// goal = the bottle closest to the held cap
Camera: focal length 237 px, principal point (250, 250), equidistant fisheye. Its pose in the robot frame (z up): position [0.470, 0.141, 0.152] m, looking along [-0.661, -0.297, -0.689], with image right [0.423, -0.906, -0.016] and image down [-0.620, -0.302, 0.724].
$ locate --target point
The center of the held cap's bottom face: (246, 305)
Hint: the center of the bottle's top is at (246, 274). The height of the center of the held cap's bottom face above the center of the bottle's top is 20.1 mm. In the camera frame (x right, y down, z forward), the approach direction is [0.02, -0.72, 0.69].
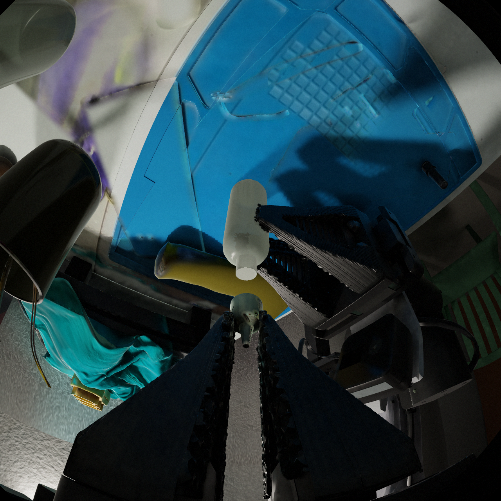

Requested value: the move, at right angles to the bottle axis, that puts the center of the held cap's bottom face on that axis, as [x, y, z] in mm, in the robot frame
[-2.6, -0.3, 0.0]
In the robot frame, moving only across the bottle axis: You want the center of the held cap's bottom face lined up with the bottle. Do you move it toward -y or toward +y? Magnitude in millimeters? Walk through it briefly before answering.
Move to the right ≈ -0.7 mm, along [0.39, -0.92, 0.00]
Move away from the viewer ≈ 2.5 mm, along [-0.92, -0.39, 0.00]
y: -0.7 × -0.92 + 2.5 × -0.39 = -0.3 mm
=> 0.3 mm -y
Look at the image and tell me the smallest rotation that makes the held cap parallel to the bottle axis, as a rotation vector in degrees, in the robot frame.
[8, -18, 0]
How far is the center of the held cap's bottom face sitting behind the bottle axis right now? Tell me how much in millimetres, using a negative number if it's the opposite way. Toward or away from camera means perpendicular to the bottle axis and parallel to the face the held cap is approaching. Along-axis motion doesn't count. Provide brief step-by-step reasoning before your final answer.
Leading end at (246, 305), bottle at (246, 274)
Gap along the axis ≈ 20.1 mm
Pushed straight on, it lands at (247, 271)
Its miss has a component of 3.1 px toward the viewer
Scale that way ≈ 1.22 px/mm
Offset = 3.1 / 1.22 = 2.5 mm
=> -2.5
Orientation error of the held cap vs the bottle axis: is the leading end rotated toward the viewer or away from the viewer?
Away
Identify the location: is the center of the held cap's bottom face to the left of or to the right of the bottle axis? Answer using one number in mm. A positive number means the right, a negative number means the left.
0.7
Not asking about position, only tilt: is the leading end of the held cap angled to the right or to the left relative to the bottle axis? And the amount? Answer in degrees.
0°
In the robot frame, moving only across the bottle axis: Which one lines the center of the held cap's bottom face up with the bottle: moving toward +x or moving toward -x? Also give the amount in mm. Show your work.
Move to the right ≈ -0.7 mm, along [0.39, -0.92, 0.00]
Move away from the viewer ≈ 2.5 mm, along [-0.92, -0.39, 0.00]
x: -0.7 × 0.39 + 2.5 × -0.92 = -2.6 mm
=> 2.6 mm -x
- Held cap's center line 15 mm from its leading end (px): (246, 329)
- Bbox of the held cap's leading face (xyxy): [230, 292, 263, 317]
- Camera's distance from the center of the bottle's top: 12.1 cm
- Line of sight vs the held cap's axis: 40°
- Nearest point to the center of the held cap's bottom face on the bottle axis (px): (244, 308)
